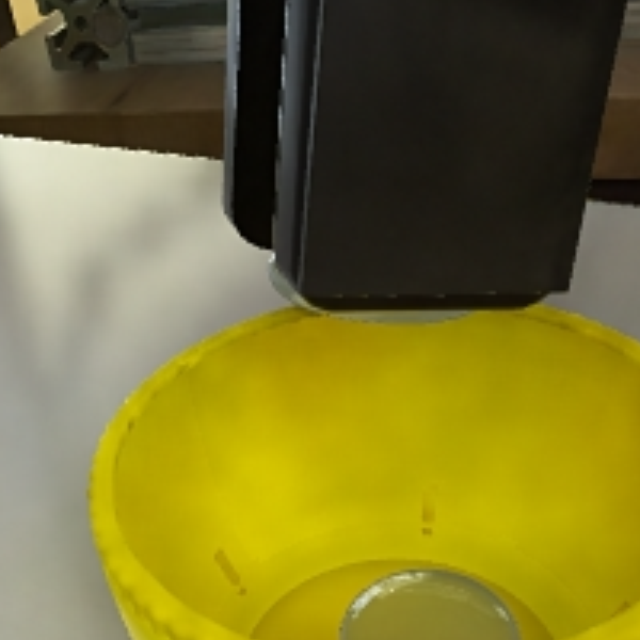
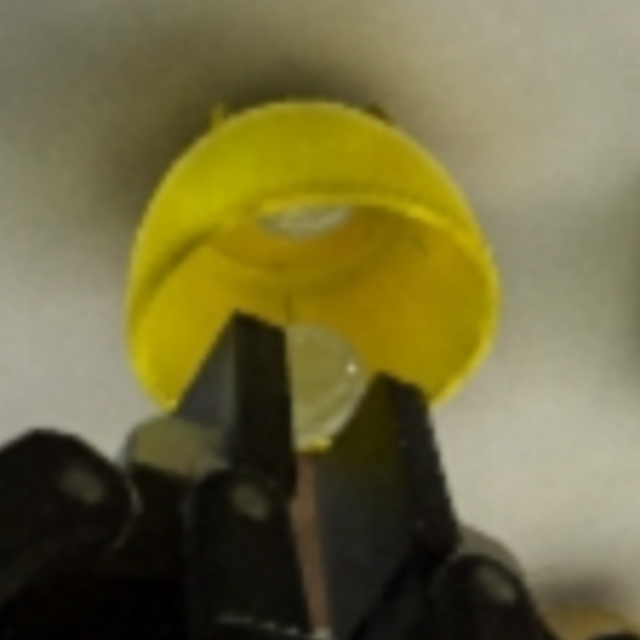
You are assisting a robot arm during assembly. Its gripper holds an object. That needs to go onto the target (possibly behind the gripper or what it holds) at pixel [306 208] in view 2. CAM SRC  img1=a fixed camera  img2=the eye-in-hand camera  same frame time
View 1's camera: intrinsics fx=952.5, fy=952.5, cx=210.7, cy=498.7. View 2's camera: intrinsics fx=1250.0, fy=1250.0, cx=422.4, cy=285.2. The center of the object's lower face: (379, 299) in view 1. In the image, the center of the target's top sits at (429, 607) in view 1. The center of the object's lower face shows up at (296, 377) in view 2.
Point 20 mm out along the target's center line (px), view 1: (433, 465)
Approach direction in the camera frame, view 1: [0.13, 0.76, 0.63]
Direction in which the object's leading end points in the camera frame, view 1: [-0.04, 0.88, 0.48]
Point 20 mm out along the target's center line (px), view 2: (323, 293)
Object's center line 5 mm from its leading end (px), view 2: (299, 397)
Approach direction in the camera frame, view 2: [-0.19, -0.70, 0.69]
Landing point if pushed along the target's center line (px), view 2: (269, 214)
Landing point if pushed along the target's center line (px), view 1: (384, 583)
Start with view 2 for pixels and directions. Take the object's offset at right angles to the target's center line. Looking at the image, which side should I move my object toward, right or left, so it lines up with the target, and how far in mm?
Right, 6.1 mm
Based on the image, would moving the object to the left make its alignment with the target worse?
Yes
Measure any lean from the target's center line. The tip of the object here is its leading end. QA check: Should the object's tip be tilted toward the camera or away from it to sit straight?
The tip should be tilted 15° toward the camera.
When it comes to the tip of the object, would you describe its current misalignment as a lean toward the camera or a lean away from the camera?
Away
